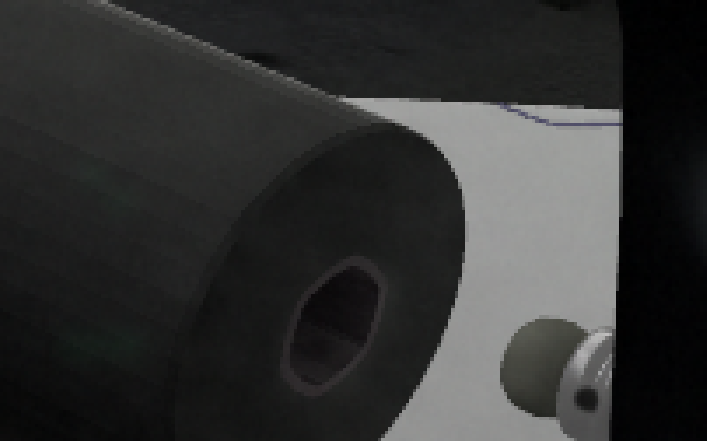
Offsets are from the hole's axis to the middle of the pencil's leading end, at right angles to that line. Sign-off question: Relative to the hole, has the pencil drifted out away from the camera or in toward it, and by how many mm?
In toward the camera, 1.5 mm
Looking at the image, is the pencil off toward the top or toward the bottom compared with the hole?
It's off toward the top of the image.
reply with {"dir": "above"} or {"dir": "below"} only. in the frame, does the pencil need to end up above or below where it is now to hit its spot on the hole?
{"dir": "below"}
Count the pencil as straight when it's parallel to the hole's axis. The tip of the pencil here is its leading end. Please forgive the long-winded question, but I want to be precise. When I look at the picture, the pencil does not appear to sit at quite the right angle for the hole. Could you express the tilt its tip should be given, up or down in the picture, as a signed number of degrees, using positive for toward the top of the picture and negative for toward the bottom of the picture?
+4.1°
